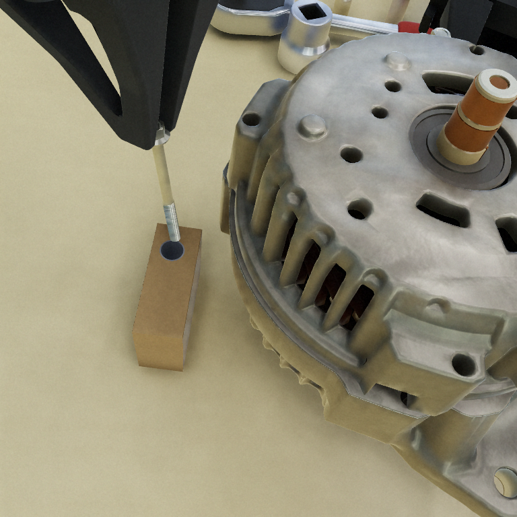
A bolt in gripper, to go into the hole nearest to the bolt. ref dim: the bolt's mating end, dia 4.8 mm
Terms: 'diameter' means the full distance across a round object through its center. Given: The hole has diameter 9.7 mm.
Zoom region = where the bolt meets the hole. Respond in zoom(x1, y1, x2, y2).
zoom(130, 190, 240, 300)
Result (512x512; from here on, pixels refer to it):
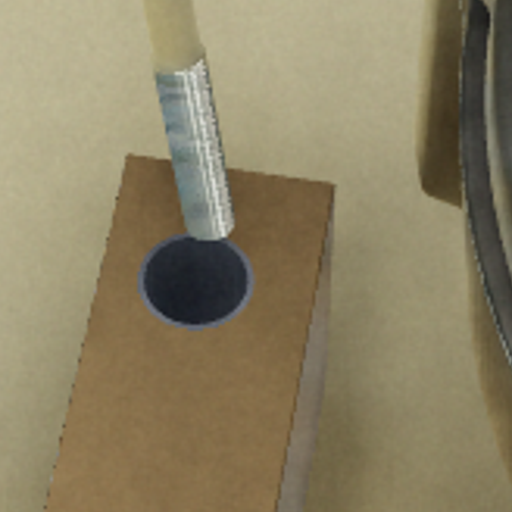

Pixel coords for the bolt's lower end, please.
[211, 225]

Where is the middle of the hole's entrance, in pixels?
[196, 280]

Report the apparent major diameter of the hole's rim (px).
105 px

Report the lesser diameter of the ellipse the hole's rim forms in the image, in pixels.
88 px

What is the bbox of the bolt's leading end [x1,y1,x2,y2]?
[185, 205, 236, 245]

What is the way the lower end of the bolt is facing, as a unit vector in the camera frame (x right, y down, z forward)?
[0.00, 0.59, 0.81]

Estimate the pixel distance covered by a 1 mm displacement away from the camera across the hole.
9.0

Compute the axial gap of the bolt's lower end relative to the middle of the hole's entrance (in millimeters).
1.4 mm

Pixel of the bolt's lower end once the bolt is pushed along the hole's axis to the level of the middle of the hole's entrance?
[211, 233]

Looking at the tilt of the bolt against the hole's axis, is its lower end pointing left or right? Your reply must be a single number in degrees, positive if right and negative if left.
+6

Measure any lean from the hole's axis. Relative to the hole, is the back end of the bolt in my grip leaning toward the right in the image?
No

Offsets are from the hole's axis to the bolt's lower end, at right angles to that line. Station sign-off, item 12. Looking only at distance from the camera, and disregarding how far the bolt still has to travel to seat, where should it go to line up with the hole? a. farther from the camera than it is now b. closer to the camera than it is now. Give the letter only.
b

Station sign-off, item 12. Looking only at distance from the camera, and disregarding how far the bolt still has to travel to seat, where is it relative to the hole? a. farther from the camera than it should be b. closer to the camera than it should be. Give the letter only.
a

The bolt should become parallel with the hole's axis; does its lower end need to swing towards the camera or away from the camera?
away

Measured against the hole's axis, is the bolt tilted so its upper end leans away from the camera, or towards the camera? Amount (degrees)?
away, 6°
